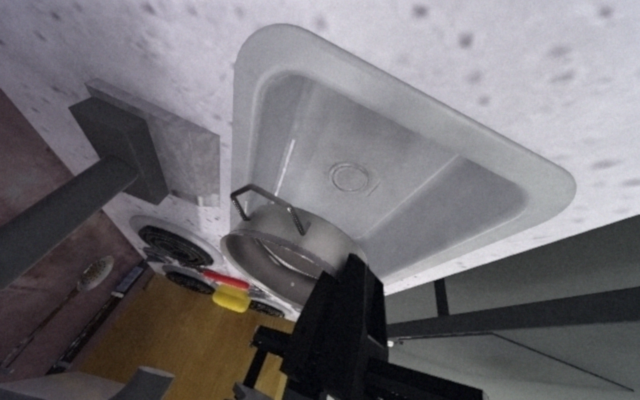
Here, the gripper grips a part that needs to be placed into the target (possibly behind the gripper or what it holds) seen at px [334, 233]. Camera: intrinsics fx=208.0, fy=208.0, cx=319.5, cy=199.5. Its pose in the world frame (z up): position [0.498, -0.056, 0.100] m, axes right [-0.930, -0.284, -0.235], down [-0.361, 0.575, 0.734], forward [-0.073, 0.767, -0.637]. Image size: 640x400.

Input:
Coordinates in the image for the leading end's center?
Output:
[305, 248]

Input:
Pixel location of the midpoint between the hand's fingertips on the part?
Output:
[356, 264]

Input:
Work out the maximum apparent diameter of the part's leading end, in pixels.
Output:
131 px

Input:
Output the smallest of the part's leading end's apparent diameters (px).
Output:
59 px

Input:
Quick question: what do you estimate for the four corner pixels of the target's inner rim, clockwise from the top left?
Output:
[263, 51], [557, 201], [356, 292], [239, 246]

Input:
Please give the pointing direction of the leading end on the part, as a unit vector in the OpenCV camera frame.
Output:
[0.39, -0.68, 0.62]

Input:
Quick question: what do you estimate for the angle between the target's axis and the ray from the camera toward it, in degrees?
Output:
58°

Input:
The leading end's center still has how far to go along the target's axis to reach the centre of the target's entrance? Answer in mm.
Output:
29 mm

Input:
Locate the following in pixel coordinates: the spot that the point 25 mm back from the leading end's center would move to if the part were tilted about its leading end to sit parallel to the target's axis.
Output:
[294, 282]

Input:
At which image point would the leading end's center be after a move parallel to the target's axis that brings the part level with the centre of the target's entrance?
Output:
[315, 216]

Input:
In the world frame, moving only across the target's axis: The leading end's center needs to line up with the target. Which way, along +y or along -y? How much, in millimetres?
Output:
+y, 13 mm

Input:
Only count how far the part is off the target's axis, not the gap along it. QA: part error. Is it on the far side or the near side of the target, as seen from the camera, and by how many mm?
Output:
Near side, 17 mm

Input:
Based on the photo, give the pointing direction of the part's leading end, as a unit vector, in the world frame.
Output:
[-0.16, -0.03, -0.99]

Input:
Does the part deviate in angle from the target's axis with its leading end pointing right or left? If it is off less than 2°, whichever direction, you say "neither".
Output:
Right

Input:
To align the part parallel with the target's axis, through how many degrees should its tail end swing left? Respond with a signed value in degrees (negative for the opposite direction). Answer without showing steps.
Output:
-9

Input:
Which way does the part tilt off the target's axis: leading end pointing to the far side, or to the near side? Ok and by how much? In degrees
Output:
0°

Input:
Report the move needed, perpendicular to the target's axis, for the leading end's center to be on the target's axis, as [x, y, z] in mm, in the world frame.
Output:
[-21.0, 13.3, 0.0]
